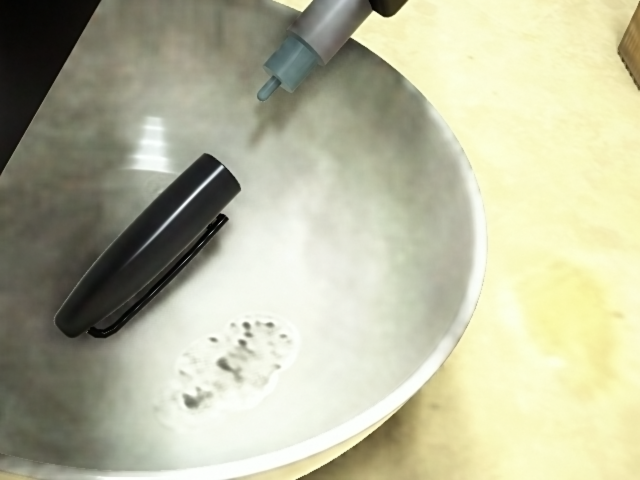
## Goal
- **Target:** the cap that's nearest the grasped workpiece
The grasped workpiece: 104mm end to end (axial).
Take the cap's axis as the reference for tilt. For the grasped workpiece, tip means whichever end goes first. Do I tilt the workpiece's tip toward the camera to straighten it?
Yes.

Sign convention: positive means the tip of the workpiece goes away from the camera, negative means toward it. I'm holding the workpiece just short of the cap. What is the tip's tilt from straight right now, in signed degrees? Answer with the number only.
9

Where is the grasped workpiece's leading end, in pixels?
[258, 100]

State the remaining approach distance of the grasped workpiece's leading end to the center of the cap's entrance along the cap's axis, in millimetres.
18.5 mm

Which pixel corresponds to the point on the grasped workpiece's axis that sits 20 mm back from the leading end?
[314, 37]

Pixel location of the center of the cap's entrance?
[222, 171]

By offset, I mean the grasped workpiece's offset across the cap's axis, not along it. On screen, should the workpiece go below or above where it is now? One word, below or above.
below

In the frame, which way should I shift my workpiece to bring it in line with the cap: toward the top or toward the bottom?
bottom

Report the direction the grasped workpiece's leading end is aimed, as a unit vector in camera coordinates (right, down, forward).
[-0.66, 0.75, -0.06]

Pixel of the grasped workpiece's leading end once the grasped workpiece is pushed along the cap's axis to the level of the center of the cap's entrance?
[203, 154]

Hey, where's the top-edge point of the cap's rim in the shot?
[206, 154]

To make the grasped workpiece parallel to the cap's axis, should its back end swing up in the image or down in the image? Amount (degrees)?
4° down

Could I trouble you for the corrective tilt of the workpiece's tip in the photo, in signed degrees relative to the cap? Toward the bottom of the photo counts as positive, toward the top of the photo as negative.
-4°

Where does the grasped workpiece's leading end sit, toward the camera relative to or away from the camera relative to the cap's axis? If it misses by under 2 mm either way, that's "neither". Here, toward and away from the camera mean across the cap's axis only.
neither

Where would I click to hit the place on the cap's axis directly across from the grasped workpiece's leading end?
[277, 117]

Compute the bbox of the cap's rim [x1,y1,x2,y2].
[206, 154, 239, 188]

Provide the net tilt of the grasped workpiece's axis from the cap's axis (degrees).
10
